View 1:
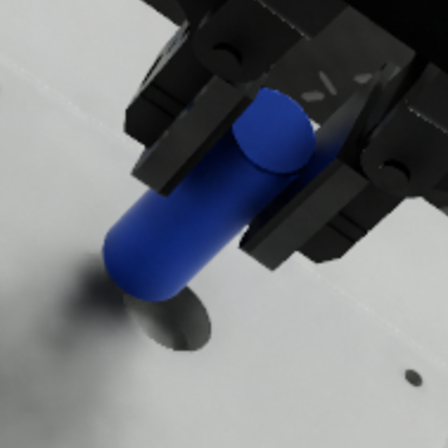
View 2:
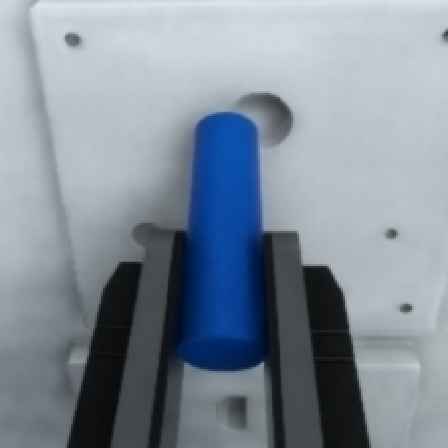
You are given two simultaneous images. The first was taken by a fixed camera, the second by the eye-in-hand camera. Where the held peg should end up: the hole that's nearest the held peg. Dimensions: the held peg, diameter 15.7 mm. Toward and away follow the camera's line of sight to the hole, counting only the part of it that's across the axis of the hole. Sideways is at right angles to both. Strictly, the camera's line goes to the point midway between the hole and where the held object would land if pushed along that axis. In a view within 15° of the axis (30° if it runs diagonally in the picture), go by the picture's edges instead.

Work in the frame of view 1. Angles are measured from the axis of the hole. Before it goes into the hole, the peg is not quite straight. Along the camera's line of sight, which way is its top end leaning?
Toward the camera
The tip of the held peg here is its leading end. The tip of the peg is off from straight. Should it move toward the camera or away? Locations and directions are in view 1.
toward
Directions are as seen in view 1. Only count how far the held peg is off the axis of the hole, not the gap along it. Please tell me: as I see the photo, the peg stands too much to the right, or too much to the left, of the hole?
Too much to the left
